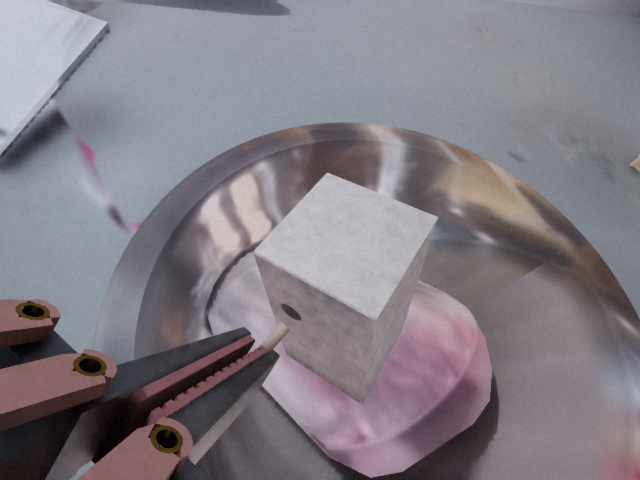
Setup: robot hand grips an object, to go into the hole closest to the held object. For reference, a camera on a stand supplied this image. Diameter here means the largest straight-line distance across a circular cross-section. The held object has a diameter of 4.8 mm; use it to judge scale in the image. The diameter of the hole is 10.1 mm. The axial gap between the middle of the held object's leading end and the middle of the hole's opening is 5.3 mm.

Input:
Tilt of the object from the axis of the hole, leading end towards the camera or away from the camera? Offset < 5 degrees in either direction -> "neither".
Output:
Towards
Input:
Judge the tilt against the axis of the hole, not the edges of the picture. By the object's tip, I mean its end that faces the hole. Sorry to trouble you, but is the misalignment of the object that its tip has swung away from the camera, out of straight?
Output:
No
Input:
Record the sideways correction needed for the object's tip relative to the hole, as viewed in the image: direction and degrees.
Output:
Left, 4°
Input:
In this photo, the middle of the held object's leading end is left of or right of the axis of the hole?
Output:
Right
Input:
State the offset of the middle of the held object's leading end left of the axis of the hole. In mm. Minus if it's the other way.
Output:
-2
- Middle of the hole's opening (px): (290, 312)
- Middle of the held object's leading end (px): (285, 326)
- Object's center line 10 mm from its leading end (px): (267, 345)
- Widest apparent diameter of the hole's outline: 25 px
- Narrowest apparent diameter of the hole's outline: 8 px
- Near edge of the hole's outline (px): (293, 308)
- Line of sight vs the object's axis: 87 degrees
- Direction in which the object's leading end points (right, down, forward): [0.65, -0.70, 0.28]
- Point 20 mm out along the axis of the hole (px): (258, 353)
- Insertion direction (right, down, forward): [0.55, -0.67, 0.50]
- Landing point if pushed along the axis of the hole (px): (293, 315)
